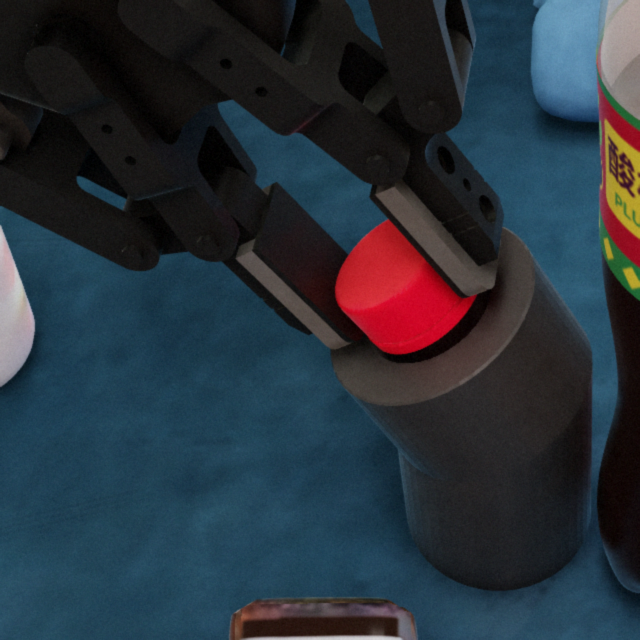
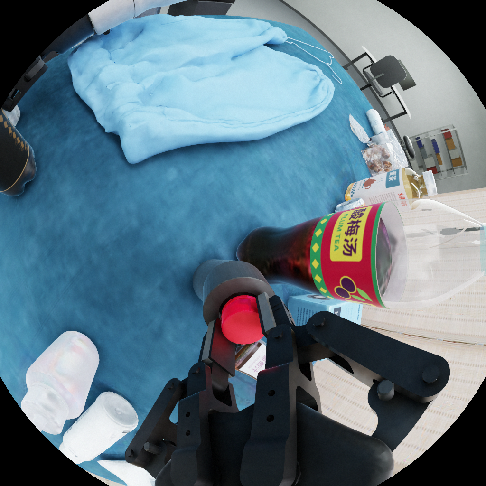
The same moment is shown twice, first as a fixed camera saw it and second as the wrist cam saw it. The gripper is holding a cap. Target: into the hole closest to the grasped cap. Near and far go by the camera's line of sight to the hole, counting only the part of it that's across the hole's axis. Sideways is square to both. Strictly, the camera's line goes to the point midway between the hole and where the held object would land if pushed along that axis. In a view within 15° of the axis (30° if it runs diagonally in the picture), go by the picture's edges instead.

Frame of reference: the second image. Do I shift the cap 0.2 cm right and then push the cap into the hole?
No. That move goes the wrong way. Tilt the cap's rear end 7.7° right, pivoting on its leading end. Move the cap 0.2 cm left. Then push it straight in.
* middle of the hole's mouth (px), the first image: (428, 308)
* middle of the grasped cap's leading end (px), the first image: (426, 301)
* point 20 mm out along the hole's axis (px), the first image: (387, 256)
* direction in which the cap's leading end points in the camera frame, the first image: [0.61, 0.60, 0.52]
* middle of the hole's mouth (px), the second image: (241, 311)
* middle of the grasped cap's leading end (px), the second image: (244, 313)
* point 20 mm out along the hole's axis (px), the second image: (246, 329)
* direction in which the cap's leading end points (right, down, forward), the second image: [-0.05, -0.27, 0.96]
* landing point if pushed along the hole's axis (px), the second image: (243, 311)
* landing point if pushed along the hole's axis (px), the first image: (433, 310)
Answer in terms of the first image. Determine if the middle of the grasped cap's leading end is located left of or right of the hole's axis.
right
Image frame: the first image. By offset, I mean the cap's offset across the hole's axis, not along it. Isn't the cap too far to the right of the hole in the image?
Yes
